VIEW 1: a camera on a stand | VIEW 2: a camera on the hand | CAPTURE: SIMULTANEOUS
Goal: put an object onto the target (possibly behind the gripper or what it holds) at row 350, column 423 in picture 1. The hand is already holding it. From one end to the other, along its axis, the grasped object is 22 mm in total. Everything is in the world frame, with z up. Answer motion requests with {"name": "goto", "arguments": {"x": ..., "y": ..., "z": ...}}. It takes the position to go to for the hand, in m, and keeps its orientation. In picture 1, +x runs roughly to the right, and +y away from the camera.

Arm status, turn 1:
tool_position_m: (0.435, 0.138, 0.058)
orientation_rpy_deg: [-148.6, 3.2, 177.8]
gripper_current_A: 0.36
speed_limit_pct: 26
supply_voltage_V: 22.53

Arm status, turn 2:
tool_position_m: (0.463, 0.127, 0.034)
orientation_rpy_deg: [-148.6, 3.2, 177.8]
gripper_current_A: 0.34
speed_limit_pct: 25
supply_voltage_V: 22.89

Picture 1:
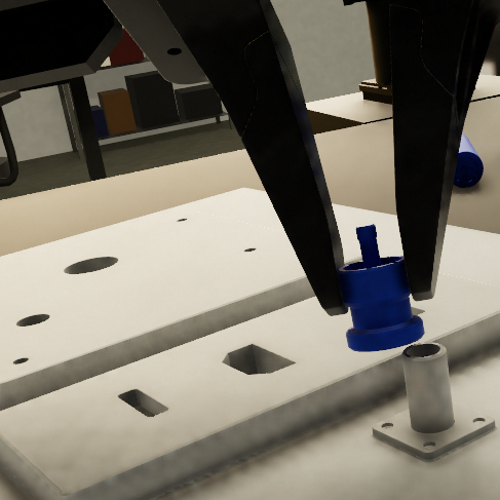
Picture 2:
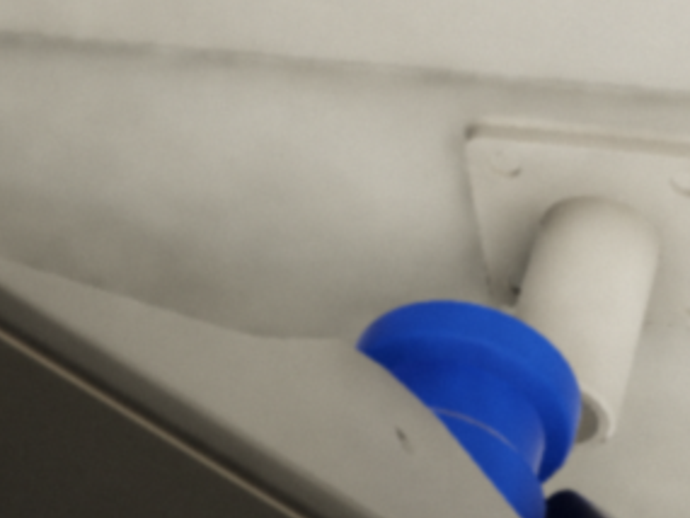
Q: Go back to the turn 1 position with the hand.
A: {"name": "goto", "arguments": {"x": 0.435, "y": 0.138, "z": 0.058}}
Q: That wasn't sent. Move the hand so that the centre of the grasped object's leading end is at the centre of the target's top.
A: {"name": "goto", "arguments": {"x": 0.470, "y": 0.126, "z": 0.032}}
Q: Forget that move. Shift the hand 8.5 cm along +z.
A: {"name": "goto", "arguments": {"x": 0.463, "y": 0.127, "z": 0.119}}
